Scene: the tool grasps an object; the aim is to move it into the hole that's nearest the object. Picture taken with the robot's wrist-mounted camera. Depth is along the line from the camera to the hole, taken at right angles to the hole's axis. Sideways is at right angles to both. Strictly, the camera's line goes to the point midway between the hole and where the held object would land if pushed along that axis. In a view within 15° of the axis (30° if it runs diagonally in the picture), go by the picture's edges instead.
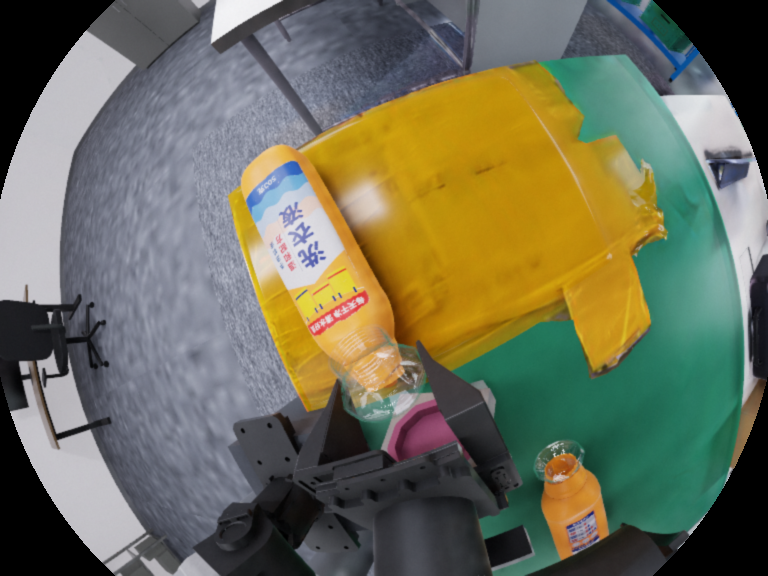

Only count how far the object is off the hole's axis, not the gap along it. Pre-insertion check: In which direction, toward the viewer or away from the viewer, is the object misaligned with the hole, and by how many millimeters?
Away from the viewer, 13.6 mm
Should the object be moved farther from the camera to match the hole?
No
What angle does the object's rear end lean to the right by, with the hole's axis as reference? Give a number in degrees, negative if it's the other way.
3
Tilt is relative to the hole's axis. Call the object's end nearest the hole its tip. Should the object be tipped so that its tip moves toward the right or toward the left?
Its tip should move toward the right.
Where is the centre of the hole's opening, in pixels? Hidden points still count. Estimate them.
[430, 438]
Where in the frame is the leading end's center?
[387, 386]
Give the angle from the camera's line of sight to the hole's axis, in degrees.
34°
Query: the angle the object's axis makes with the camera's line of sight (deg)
48°
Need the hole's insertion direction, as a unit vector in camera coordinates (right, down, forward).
[0.52, 0.74, 0.42]
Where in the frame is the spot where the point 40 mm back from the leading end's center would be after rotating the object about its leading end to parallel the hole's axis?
[354, 352]
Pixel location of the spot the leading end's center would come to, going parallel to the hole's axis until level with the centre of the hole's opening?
[425, 425]
